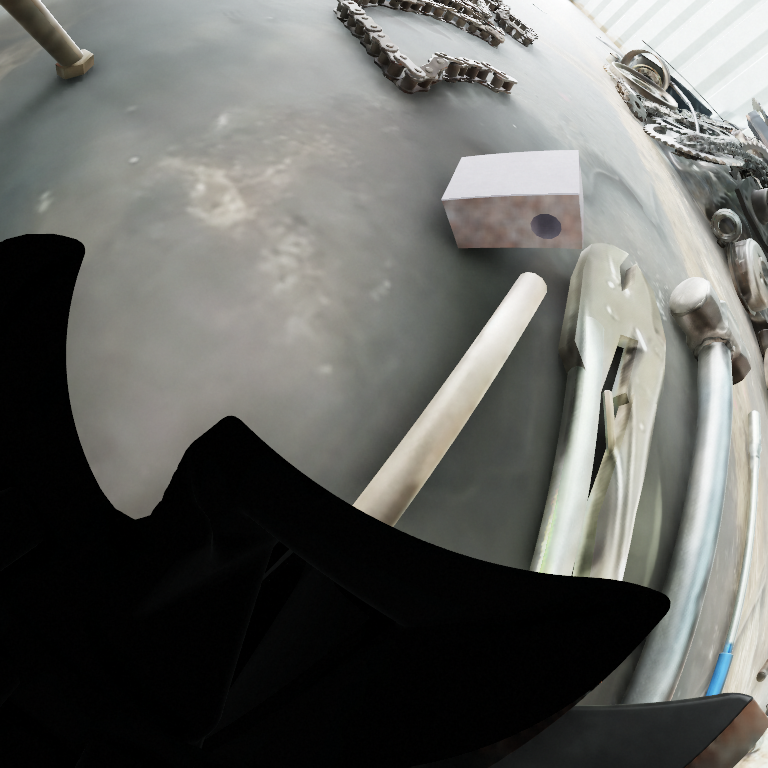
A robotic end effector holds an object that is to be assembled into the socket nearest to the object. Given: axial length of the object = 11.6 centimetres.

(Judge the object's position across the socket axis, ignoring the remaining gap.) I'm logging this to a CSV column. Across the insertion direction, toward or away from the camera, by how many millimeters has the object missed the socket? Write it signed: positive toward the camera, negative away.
-4.1

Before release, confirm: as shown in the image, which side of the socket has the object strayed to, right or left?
Left

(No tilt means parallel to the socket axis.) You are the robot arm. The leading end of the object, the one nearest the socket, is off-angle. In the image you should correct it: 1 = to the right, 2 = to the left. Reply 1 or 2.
2

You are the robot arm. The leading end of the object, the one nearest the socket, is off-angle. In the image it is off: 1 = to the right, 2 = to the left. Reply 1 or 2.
1

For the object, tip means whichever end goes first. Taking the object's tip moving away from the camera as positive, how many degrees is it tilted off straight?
4°

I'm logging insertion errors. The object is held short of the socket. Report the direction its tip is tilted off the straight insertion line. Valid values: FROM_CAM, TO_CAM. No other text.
FROM_CAM
